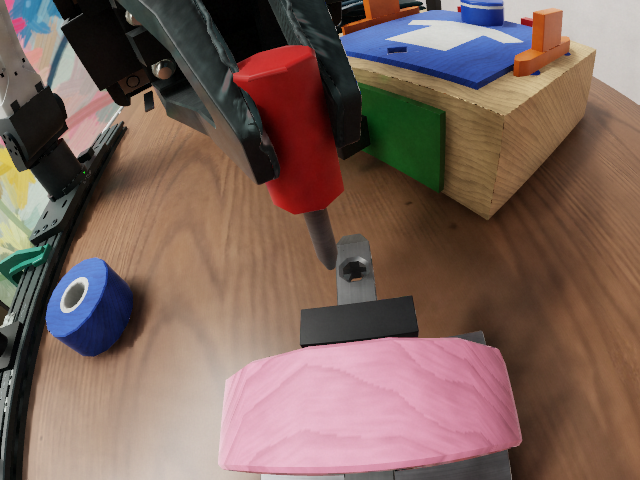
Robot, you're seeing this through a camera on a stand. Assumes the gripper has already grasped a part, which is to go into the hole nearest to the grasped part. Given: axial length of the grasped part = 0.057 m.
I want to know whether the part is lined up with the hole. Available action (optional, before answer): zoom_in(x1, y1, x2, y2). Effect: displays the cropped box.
zoom_in(280, 170, 430, 320)
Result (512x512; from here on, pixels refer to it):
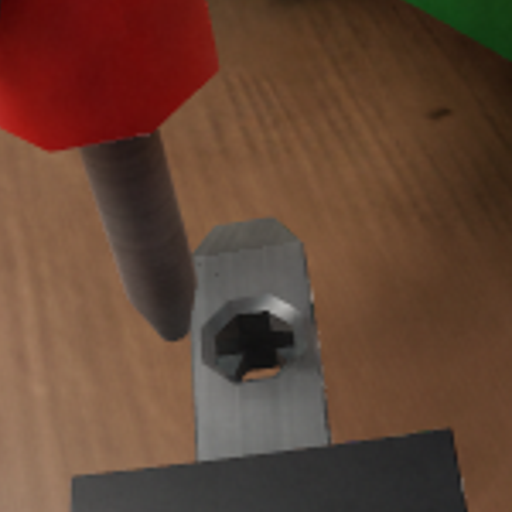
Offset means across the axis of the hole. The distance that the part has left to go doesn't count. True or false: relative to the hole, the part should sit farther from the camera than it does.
True
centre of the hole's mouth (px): [253, 338]
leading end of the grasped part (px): [174, 331]
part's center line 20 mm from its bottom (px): [122, 152]
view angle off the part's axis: 38°
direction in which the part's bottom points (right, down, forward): [0.20, 0.66, 0.73]
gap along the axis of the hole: 6.5 mm
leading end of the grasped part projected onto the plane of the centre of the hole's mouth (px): [189, 375]
